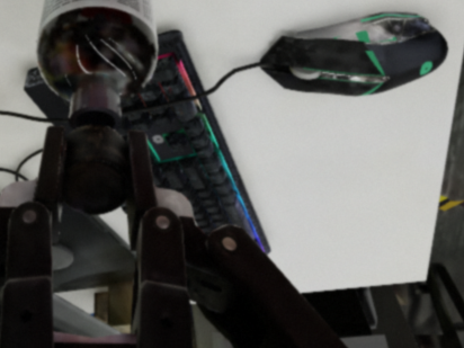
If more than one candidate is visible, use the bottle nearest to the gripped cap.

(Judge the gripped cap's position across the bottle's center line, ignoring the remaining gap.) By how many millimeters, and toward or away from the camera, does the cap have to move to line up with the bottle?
3.5 mm toward the camera.
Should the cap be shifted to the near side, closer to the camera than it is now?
Yes
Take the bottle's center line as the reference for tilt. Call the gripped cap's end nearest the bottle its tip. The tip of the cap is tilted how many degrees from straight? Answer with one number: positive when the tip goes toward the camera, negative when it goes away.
-21°
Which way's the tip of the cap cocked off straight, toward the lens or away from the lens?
Away
